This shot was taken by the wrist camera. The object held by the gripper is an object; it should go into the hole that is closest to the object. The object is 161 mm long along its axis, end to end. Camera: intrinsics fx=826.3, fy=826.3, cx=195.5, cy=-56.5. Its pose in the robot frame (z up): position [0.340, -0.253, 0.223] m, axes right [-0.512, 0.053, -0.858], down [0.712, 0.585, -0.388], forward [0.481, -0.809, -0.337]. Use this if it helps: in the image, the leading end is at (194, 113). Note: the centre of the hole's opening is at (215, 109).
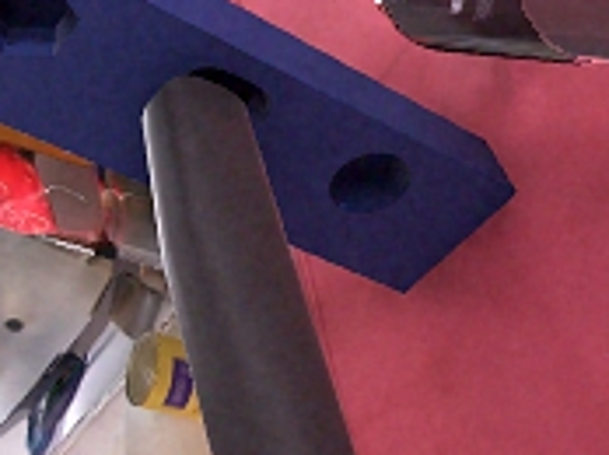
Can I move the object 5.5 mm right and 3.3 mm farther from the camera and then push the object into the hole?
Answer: No. Tilt the object's tail end 3° farther from the camera, pivoting on its leading end. Then make that move, and guide it straight in.
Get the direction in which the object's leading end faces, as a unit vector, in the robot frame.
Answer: [0.18, -0.98, -0.01]
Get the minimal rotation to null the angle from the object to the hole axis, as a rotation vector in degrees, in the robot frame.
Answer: [-1, 0, -4]
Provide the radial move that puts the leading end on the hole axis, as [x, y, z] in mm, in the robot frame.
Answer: [-0.9, -0.1, -6.3]
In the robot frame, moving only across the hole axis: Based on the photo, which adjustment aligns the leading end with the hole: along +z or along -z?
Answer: -z
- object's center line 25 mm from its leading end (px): (209, 183)
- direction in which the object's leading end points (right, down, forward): [-0.14, -0.44, 0.89]
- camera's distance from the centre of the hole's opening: 21.6 cm
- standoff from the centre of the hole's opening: 3.6 mm
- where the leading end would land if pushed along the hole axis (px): (192, 104)
